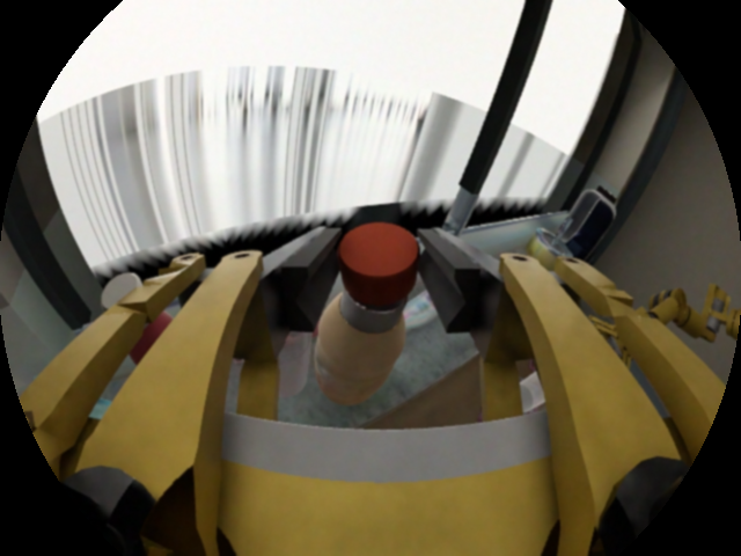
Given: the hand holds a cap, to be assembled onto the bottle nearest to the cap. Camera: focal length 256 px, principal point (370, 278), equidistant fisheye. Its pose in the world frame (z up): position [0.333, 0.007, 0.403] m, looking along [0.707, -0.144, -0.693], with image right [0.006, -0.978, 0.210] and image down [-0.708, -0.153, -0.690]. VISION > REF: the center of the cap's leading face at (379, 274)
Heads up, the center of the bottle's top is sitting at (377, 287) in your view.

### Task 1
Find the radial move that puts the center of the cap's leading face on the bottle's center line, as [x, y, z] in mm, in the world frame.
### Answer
[-4.0, -0.5, 0.0]
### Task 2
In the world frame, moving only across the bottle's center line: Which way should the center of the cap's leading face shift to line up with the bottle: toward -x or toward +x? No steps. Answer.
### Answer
-x
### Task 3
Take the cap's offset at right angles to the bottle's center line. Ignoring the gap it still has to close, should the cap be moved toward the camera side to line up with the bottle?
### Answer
Yes
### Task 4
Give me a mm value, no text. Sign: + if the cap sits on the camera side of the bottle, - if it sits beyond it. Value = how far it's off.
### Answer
-3.8
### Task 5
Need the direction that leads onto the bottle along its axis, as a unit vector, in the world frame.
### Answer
[0.00, 0.00, -1.00]
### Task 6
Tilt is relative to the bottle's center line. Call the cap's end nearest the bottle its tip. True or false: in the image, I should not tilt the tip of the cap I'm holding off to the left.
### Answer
False
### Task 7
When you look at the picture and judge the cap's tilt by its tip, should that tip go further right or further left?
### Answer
The tip should go further left.
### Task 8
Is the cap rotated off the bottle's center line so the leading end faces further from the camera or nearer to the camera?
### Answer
further
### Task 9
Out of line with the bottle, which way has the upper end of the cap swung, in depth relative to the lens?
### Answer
Toward the lens
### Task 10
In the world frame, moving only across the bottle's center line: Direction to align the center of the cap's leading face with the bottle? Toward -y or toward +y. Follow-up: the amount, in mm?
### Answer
-y, 0.5 mm
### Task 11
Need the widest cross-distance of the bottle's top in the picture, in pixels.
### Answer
66 px
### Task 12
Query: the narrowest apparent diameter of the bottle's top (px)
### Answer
48 px
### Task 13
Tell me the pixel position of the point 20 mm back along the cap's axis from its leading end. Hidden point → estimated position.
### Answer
(378, 246)
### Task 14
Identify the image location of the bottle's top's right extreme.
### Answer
(409, 298)
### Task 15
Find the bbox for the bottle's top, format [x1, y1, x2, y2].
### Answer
[344, 264, 409, 314]
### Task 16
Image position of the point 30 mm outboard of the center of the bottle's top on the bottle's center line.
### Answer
(392, 244)
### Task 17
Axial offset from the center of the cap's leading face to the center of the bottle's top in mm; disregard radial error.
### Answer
6.3 mm
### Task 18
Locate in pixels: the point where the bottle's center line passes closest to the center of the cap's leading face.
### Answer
(380, 279)
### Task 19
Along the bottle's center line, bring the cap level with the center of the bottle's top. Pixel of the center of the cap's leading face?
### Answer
(376, 282)
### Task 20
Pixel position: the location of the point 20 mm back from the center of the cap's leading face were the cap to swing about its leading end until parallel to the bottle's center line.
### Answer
(388, 244)
